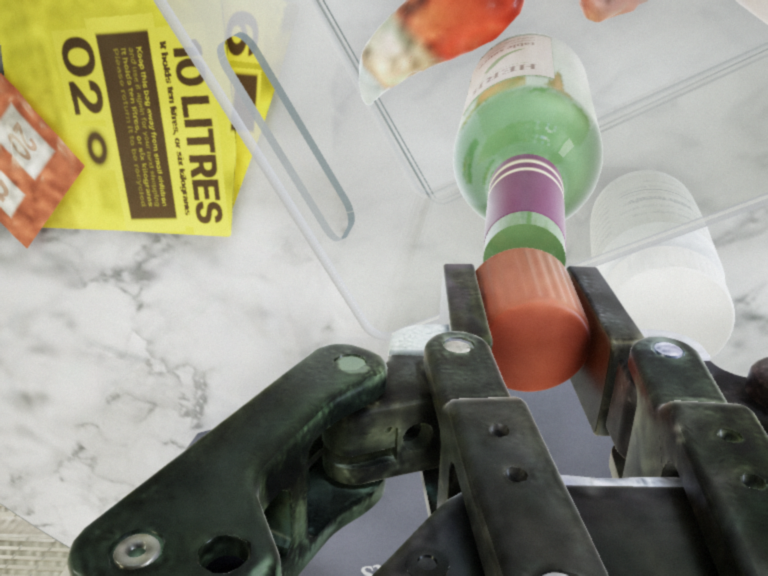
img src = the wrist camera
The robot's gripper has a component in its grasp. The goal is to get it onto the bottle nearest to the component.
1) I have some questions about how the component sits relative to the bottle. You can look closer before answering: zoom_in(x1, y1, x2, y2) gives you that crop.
zoom_in(390, 160, 640, 410)
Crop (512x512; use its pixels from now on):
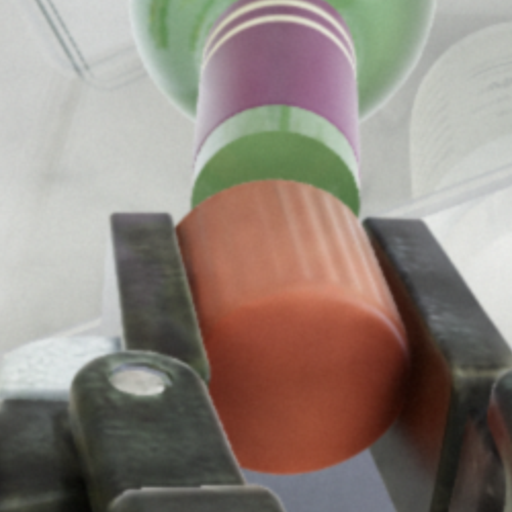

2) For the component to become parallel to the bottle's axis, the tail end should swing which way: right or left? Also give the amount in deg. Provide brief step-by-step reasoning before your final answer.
Leading end at (263, 272)
20 mm back along its center line: (292, 377)
If it were straight, that would be at (259, 372)
The difference has a component of 32.8 px right
At about 10.16 px/mm, that's 32.8 / 10.16 = 3.2 mm
Its tail end leans asin(3.2 / 20) = 9° that way, so its leading end points left
Answer: left, 9°

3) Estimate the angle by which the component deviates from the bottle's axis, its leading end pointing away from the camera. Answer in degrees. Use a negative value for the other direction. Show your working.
If it were straight, the component would be seen about 30° from end-on
It's seen about 33° from end-on
Its tail end leans 33 - 30 = 3° away from the camera, so its leading end points towards the camera
Answer: -3

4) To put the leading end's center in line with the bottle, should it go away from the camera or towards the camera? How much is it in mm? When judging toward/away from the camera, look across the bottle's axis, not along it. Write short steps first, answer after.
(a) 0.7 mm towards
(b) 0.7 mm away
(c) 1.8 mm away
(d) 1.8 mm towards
Leading end at (263, 272), bottle at (274, 206)
Gap along the axis ≈ 19.5 mm
Pushed straight on, it lands at (266, 193)
Its miss has a component of 13.0 px towards the camera
Scale that way ≈ 7.23 px/mm
Offset = 13.0 / 7.23 = 1.8 mm
Answer: c
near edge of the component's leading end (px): (266, 178)
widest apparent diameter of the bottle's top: 170 px
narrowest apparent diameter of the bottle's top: 148 px
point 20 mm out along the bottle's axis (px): (272, 289)
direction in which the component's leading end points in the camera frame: [0.01, -0.52, 0.85]
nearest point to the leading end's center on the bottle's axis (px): (272, 286)
